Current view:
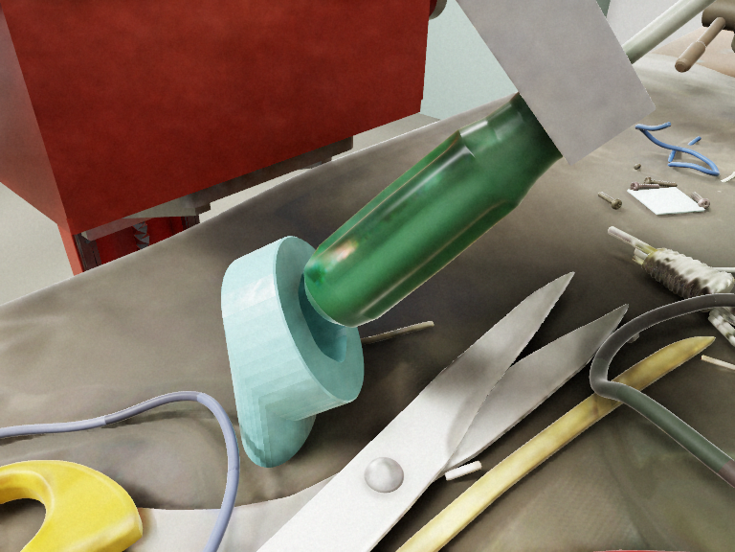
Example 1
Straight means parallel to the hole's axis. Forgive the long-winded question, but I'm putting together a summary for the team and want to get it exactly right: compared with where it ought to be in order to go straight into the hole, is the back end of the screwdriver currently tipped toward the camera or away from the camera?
Toward

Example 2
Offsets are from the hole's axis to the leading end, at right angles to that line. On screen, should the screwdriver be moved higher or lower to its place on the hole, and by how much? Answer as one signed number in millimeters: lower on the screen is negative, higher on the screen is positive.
-4.1 mm

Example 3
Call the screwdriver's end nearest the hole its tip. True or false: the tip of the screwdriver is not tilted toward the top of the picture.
True

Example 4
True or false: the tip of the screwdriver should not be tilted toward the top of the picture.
False

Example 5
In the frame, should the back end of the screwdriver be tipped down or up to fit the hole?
down

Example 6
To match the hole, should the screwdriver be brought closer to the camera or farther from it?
Farther

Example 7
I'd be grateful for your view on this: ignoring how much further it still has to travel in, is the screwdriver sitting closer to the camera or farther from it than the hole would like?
closer
